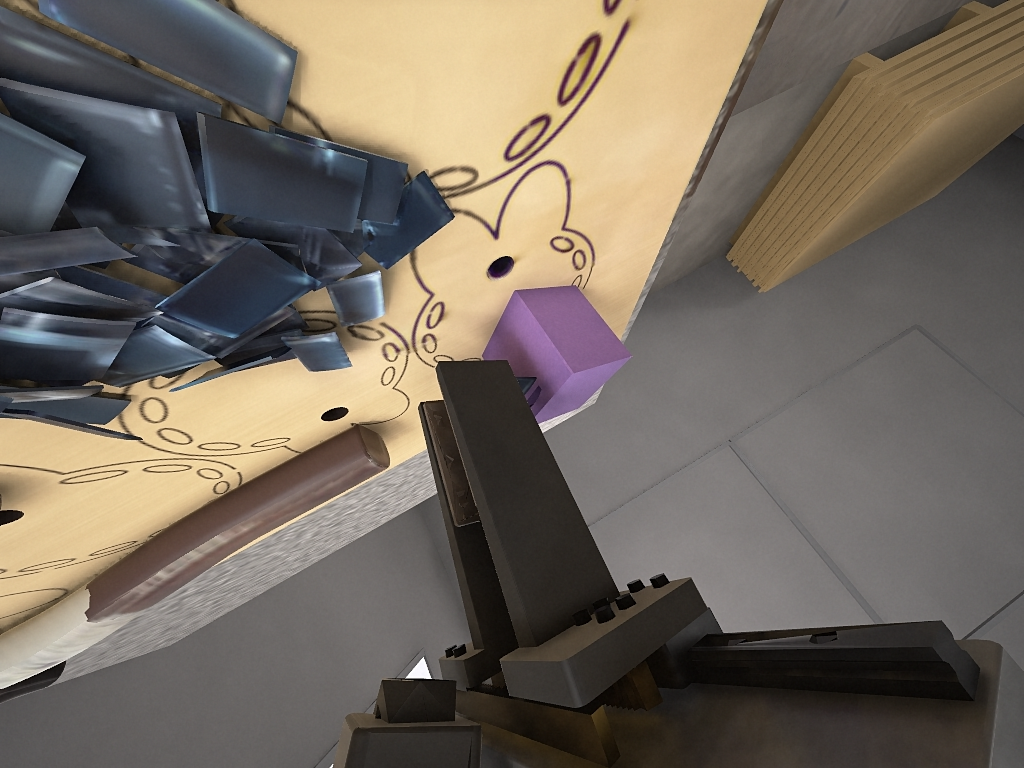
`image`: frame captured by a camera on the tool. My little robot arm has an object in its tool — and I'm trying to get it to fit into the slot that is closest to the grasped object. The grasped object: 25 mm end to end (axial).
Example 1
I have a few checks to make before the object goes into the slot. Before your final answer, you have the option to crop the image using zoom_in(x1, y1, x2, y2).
zoom_in(470, 340, 570, 440)
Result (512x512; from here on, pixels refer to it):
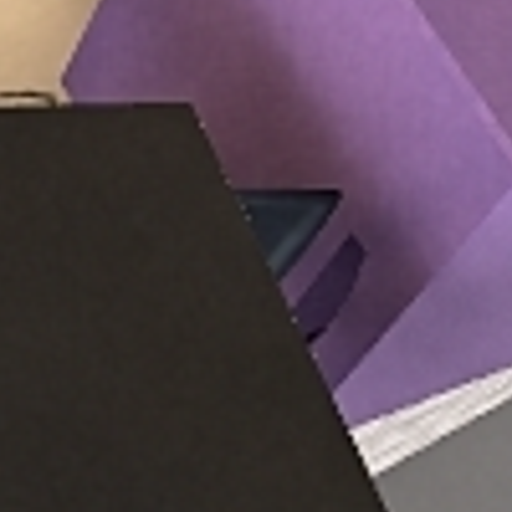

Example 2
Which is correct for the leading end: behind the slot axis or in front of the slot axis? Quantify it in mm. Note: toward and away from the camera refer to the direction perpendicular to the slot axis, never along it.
1.8 mm in front

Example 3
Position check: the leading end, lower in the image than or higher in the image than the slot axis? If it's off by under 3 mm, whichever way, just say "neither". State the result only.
Higher

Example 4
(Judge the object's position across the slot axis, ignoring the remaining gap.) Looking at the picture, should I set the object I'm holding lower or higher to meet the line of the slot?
lower

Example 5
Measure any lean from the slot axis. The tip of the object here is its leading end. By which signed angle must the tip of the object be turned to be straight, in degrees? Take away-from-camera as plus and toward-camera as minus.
+4°

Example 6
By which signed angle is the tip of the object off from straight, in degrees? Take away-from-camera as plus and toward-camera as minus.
-4°

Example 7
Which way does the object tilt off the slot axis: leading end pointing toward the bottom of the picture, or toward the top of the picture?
Down

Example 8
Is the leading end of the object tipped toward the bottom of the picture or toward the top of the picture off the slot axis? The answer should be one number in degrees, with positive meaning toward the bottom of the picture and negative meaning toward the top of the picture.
14

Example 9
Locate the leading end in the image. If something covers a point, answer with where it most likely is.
(297, 252)

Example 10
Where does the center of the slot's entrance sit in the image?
(315, 311)

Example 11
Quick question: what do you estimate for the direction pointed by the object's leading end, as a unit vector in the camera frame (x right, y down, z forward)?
[0.87, 0.00, 0.49]

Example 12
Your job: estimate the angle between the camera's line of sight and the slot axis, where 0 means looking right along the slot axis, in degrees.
53

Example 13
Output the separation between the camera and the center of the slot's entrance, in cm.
14.0 cm

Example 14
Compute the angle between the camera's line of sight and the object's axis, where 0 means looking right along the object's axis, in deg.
58

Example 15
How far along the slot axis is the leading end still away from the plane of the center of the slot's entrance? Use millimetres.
1.2 mm

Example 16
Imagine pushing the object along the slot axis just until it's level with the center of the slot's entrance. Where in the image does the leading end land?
(309, 248)
